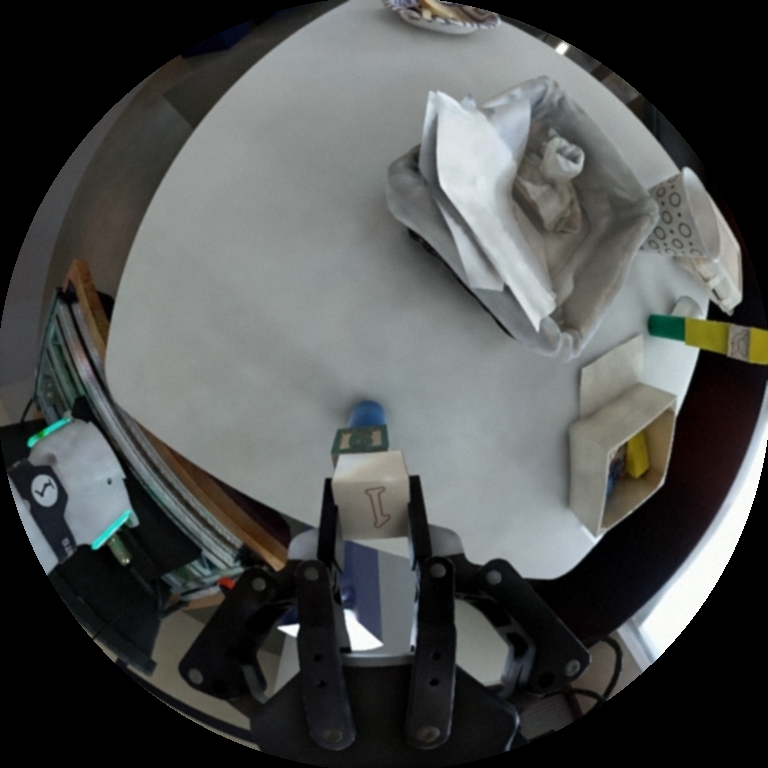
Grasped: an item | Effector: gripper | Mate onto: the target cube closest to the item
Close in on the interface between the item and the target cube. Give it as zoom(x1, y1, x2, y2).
zoom(280, 410, 440, 570)
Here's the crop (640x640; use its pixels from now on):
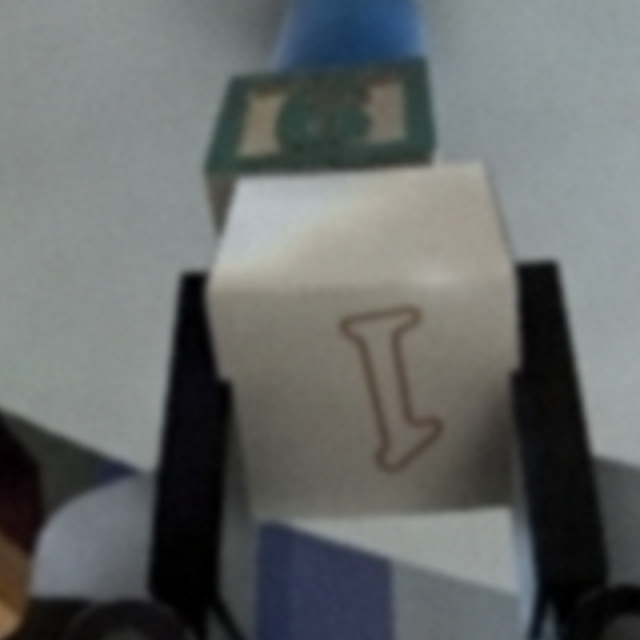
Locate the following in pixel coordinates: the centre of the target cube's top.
[334, 263]
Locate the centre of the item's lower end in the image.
[372, 276]
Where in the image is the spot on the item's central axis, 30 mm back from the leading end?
[367, 412]
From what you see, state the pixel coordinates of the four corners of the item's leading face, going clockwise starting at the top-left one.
[237, 175], [486, 158], [498, 365], [267, 380]
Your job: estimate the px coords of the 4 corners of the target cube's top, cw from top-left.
[199, 172], [437, 149], [460, 343], [243, 361]
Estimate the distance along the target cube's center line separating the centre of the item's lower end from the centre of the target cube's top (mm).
3.6 mm
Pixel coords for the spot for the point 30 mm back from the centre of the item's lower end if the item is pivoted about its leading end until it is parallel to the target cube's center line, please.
[370, 436]
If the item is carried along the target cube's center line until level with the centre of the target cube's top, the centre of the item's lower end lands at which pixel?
[372, 261]
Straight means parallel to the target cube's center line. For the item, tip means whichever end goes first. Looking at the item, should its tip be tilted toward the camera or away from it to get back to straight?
toward
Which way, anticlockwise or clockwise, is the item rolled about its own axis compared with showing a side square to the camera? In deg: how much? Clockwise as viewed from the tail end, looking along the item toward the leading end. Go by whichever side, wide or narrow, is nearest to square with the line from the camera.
Anticlockwise, 7 degrees
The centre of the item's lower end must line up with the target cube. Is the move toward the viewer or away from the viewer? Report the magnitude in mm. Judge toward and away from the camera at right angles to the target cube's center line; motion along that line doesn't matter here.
Away, 0.6 mm
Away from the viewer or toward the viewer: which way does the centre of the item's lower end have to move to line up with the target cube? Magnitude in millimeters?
Away, 0.6 mm
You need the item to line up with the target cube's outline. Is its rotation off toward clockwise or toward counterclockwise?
It's off toward clockwise.
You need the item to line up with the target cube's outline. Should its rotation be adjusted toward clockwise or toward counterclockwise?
It should be adjusted toward counterclockwise.
